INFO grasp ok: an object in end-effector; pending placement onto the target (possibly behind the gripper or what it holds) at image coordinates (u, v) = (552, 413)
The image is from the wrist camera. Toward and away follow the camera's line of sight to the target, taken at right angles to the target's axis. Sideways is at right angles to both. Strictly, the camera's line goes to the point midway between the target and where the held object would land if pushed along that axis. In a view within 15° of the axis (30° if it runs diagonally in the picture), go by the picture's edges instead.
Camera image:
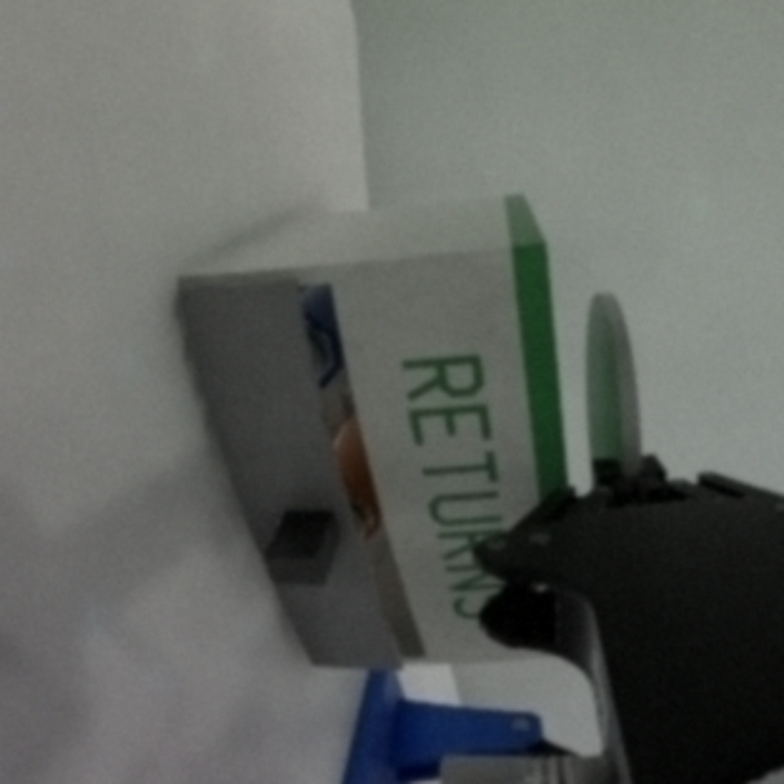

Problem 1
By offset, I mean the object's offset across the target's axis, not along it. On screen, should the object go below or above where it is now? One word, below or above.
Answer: above
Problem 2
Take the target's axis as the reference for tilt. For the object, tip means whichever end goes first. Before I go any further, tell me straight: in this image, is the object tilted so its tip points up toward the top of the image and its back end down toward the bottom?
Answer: Yes
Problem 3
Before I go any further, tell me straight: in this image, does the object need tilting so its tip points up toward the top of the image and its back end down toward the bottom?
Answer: No
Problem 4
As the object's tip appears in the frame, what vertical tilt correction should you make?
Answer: Tip tilted down
